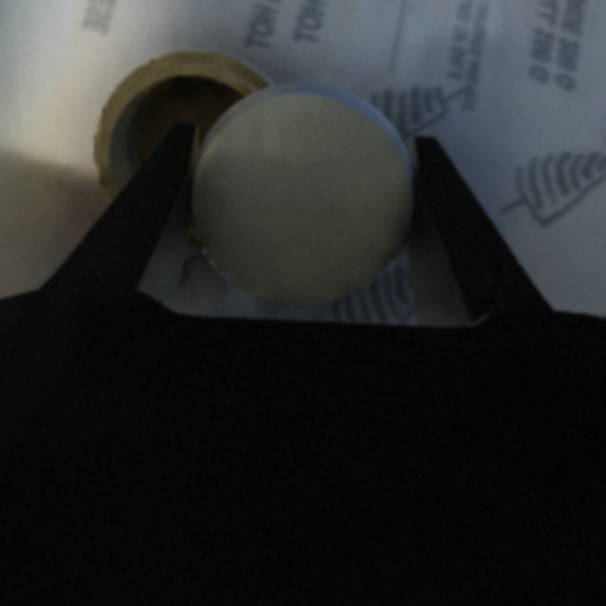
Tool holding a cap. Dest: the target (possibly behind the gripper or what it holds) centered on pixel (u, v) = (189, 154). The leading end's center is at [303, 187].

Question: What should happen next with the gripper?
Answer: Tilt the cap's back end 11 degrees toward the top of the picture, pivoting on its leading end. Move the cap 2.12 cm to the left and 0.53 cm toward the top of the picture. Then push it straight on.
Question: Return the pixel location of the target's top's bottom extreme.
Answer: [190, 244]
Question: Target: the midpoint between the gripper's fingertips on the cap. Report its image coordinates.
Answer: [296, 147]
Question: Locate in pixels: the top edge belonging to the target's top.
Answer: [188, 63]
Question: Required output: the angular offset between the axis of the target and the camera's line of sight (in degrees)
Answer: 11 degrees
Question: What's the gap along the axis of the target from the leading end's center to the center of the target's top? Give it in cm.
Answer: Can't tell exactly from nearly end-on: roughly 0.00 to 1.20 cm. A side view would settle it.
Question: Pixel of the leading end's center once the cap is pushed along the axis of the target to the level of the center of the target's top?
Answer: [303, 182]
